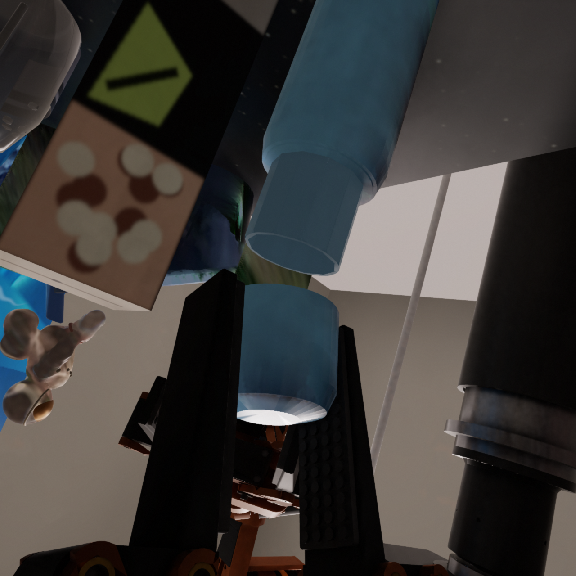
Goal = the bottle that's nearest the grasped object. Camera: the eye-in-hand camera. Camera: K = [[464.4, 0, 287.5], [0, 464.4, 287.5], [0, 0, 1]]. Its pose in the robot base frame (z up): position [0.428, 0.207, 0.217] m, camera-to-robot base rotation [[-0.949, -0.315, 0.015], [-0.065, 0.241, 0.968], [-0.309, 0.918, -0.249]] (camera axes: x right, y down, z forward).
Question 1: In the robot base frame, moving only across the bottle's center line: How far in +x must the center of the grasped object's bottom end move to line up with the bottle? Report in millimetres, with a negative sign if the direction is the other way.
1.7
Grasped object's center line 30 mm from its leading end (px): (268, 409)
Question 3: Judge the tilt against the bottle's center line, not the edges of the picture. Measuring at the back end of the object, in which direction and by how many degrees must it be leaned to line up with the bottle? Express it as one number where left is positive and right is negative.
+12°
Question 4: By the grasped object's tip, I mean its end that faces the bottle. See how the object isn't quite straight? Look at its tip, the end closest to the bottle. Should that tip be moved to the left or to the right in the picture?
Right
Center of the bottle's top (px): (291, 255)
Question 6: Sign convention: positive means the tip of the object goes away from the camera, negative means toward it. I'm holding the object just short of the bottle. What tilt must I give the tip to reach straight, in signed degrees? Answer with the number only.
-15
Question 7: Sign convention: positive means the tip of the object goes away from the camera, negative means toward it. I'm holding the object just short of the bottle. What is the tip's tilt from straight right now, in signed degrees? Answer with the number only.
15
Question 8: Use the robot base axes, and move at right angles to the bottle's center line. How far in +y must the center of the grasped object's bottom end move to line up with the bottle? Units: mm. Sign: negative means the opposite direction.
1.8
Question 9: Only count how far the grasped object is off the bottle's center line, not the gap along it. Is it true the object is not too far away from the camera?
Yes
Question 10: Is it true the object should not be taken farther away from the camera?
No
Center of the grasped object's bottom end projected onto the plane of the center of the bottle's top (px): (296, 255)
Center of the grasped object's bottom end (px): (277, 313)
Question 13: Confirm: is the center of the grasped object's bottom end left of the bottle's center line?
No
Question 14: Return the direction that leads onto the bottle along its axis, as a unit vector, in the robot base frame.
[0.00, 0.00, -1.00]
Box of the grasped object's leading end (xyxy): [216, 283, 339, 337]
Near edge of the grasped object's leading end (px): (283, 284)
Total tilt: 19°
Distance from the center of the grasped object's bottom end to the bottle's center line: 2.5 mm
